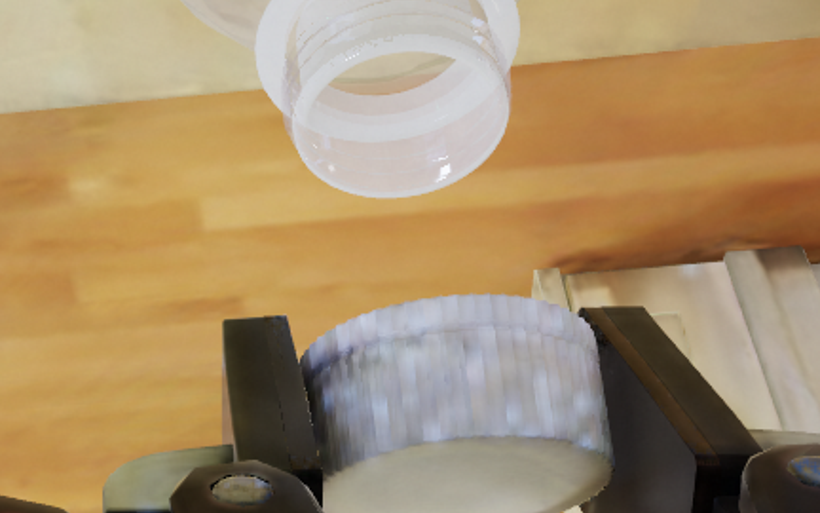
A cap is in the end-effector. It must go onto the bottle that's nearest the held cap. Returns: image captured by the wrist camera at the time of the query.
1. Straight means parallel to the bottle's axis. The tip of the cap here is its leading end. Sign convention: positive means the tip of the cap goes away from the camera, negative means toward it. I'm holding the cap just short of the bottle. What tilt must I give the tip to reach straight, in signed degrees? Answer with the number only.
14
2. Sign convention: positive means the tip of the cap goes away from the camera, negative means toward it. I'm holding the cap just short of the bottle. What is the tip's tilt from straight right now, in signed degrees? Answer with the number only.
-14
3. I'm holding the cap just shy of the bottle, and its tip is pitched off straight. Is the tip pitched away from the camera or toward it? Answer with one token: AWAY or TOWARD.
TOWARD
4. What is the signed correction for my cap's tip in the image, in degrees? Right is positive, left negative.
-2°
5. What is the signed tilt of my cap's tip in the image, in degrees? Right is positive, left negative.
2°
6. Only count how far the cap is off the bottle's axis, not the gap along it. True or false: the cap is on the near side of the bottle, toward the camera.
False
